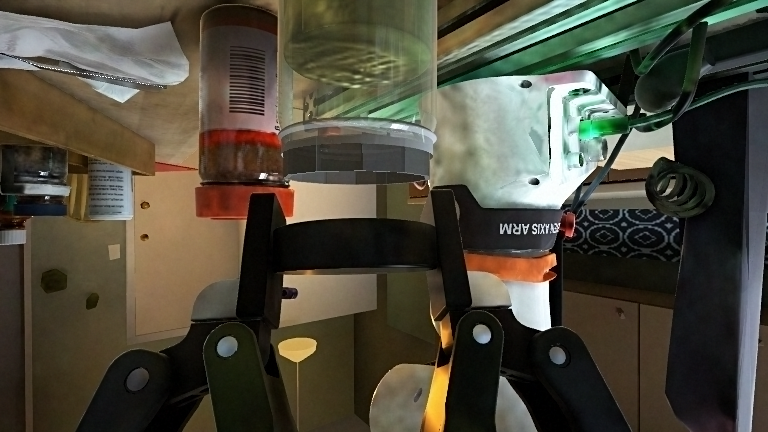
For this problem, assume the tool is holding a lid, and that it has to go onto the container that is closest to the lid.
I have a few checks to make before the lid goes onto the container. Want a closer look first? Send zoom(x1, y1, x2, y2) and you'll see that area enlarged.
zoom(270, 90, 530, 350)
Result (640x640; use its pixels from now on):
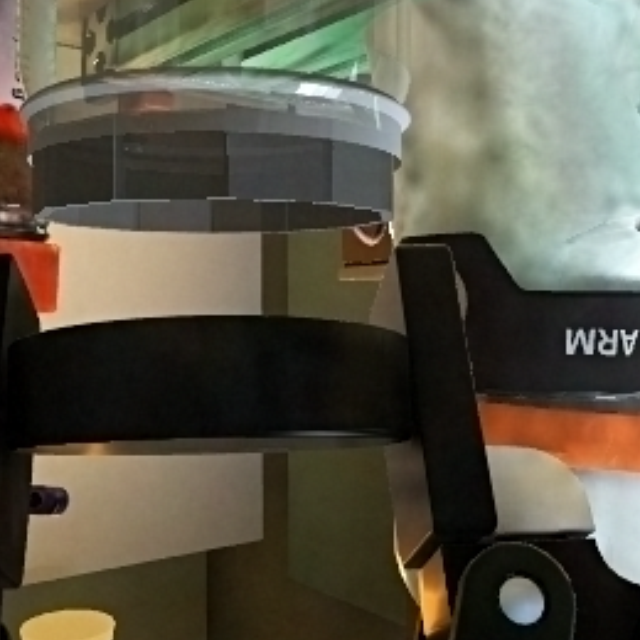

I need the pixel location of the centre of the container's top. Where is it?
(216,219)

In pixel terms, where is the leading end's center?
(212,349)

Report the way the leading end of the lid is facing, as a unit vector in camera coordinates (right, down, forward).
[-0.03, -0.98, 0.18]

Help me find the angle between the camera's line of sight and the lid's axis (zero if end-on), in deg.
82°

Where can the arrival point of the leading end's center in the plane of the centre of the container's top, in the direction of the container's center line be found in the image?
(212,222)

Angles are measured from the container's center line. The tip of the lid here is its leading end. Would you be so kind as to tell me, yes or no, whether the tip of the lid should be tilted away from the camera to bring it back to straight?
No

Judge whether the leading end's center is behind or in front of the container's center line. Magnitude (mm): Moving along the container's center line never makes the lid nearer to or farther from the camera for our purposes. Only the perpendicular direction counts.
Unclear from this view: probably between 7 mm in front and 7 mm behind. I'd look again from closer, or from another side.

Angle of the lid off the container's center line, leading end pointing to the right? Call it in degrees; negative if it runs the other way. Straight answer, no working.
-1

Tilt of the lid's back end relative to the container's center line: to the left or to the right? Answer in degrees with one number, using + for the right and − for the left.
+1
